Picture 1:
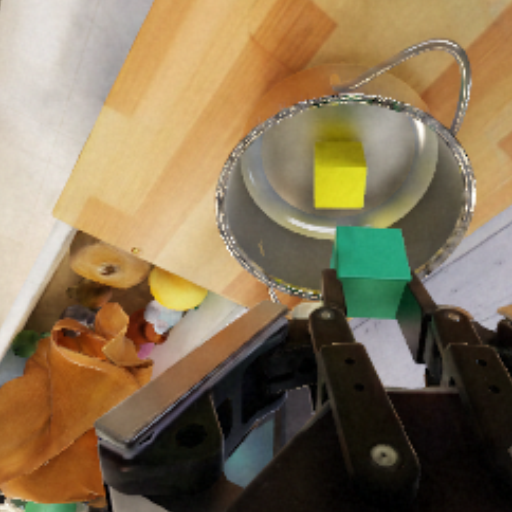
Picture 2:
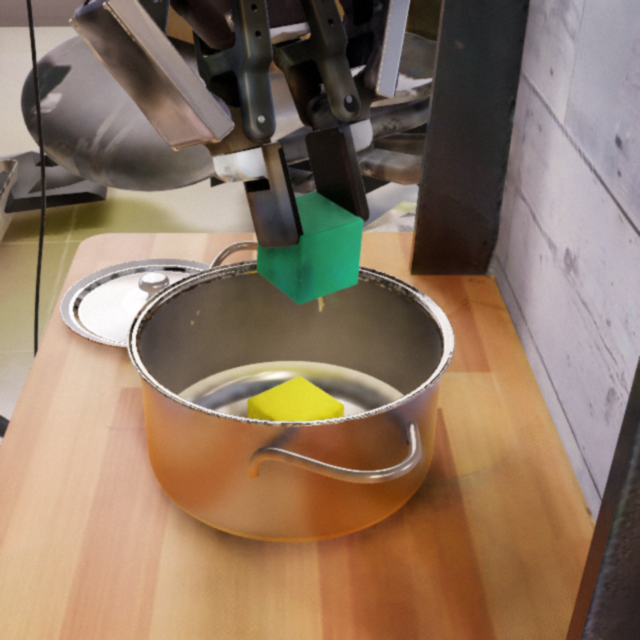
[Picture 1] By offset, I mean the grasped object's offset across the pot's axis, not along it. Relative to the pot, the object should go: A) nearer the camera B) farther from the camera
A
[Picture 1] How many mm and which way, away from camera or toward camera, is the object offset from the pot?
1.2 mm away from the camera.
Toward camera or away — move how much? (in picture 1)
1.2 mm toward the camera.
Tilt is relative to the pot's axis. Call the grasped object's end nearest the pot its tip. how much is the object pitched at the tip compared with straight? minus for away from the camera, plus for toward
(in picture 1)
+4°
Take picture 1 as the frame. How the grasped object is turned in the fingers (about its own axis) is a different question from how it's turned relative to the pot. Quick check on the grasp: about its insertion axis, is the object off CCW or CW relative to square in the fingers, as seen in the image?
CW
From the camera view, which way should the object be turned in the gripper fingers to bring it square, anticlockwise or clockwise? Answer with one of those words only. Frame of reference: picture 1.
anticlockwise
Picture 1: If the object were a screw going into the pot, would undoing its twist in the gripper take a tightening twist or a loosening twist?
It would take a loosening twist of 2 degrees.
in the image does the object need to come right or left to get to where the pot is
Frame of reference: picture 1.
left
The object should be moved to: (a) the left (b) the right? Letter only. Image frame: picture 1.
a
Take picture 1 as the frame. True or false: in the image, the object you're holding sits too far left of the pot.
False
